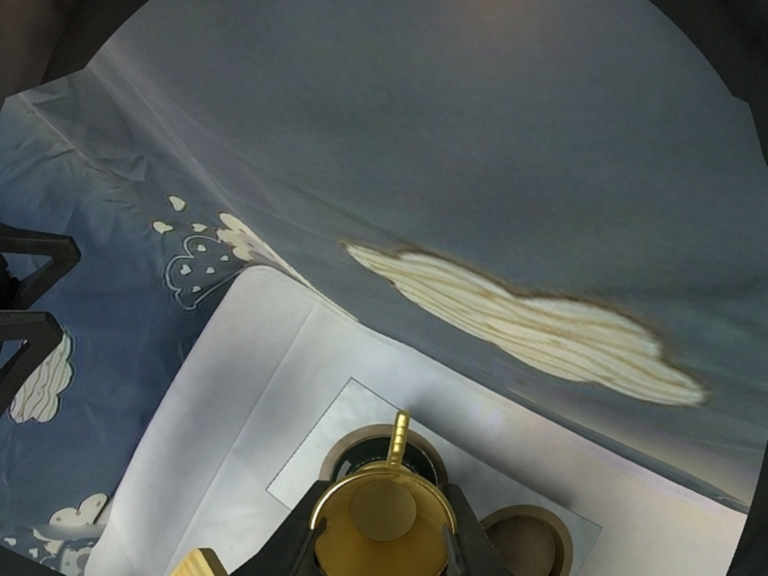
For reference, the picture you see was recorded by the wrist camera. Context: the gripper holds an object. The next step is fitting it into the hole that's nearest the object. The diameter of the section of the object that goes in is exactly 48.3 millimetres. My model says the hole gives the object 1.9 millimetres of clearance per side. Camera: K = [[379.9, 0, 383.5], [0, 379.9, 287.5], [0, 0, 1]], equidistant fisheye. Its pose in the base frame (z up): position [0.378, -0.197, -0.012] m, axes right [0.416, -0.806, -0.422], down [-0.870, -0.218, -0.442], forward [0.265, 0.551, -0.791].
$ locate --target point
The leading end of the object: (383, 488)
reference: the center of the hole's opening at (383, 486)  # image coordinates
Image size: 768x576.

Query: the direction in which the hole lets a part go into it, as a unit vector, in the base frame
[-0.17, 0.39, -0.90]

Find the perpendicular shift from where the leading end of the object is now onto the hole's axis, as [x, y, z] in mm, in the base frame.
[0.2, 0.3, 0.1]

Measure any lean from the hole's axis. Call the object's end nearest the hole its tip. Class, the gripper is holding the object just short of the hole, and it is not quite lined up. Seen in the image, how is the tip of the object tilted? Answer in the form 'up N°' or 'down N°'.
up 4°

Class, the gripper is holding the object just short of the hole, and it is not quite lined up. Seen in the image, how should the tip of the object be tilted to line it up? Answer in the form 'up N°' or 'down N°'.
down 4°

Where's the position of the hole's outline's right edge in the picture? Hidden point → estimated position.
(437, 485)

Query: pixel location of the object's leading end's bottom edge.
(383, 538)

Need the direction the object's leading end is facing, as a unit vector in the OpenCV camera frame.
[0.00, 0.40, 0.92]

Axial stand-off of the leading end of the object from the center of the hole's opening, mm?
Hard to tell when looking along the axis: probably 0 to 18 mm. A look from the side would settle it.

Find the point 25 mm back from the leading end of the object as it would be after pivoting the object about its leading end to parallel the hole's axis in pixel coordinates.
(383, 490)
